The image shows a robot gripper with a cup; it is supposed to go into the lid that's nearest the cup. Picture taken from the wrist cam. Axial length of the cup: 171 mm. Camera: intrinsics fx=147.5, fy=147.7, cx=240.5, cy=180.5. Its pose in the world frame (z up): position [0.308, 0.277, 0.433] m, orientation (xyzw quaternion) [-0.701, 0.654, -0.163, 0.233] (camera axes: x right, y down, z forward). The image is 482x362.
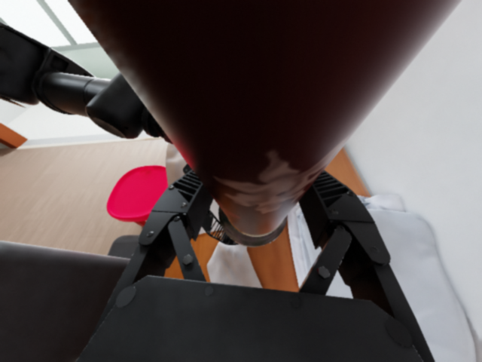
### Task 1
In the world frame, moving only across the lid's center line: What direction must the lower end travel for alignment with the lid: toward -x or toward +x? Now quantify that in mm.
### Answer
+x, 8 mm
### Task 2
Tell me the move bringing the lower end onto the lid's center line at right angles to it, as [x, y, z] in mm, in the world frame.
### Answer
[8.2, 3.5, 0.0]
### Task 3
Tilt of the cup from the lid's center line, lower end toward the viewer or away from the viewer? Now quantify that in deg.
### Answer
away, 1°
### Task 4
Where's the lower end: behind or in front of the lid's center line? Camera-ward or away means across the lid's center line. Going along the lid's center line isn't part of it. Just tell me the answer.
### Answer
in front
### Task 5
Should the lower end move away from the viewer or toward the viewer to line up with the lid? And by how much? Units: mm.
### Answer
away, 8 mm
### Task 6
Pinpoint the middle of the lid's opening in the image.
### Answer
[252, 207]
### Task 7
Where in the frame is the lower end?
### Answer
[255, 207]
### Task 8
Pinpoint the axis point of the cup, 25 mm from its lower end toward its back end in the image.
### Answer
[255, 198]
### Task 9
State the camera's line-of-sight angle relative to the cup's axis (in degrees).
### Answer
22°
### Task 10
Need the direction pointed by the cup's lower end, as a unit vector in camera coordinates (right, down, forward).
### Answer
[0.08, 0.53, 0.85]
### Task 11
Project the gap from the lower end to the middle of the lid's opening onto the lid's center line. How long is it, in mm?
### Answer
Can't tell exactly from this far: roughly 5 to 25 mm. A closer look would settle it.
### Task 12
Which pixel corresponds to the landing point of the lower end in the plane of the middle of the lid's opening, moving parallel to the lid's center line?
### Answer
[255, 213]
